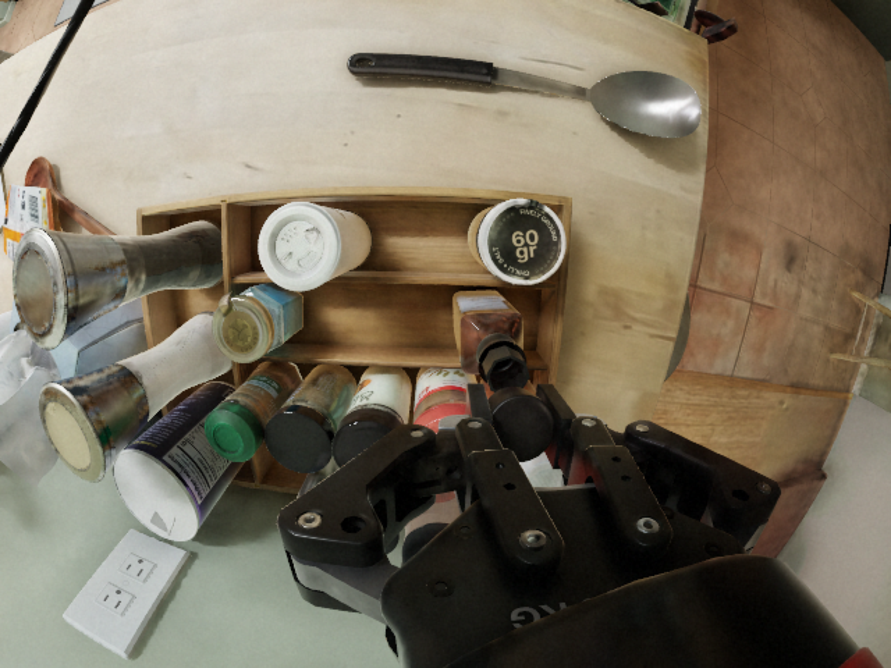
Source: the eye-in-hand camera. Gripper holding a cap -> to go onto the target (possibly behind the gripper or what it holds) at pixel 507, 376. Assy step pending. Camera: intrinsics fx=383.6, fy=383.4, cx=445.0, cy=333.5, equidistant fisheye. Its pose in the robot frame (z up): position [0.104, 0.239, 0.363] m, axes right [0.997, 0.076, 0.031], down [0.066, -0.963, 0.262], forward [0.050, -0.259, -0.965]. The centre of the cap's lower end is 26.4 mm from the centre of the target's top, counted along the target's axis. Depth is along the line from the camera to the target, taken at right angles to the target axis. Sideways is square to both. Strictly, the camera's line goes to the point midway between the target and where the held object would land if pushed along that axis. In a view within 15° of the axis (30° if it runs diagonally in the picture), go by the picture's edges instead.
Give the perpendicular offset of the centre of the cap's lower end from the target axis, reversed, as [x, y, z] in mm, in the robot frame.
[2.2, 8.0, 0.0]
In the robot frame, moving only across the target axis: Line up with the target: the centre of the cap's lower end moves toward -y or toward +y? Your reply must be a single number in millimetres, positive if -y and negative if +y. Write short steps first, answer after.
Move to the right ≈ 5.9 mm, along [0.87, 0.50, 0.00]
Move further from the camera ≈ -5.8 mm, along [0.50, -0.87, 0.00]
y: 5.9 × 0.5 + -5.8 × -0.87 = 8.0 mm
Answer: -8.0
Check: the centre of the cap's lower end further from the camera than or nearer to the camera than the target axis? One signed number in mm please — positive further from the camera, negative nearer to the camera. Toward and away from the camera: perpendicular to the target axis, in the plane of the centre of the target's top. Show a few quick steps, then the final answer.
Leading end at [511, 416], target at [507, 376]
Gap along the axis ≈ 26.4 mm
Pushed straight on, it lands at [501, 391]
Its miss has a component of 10.9 px further from the camera
Scale that way ≈ 1.87 px/mm
Offset = 10.9 / 1.87 = 5.8 mm
Answer: 5.8
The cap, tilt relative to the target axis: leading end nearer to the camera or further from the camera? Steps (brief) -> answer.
If it were straight, the cap would be seen about 30° from end-on
It's seen about 19° from end-on
Its rear end leans 30 - 19 = 11° nearer to the camera, so its leading end points further from the camera
Answer: Further
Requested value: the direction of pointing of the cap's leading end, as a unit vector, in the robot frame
[0.02, -0.22, -0.98]
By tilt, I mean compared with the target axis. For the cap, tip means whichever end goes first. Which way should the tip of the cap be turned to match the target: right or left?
Right
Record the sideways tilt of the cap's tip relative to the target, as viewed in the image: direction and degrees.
Left, 5°
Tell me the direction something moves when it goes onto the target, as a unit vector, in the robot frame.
[0.00, 0.00, -1.00]
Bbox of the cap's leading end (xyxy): [481, 386, 540, 445]
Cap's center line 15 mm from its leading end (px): [519, 426]
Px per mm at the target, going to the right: 2.1
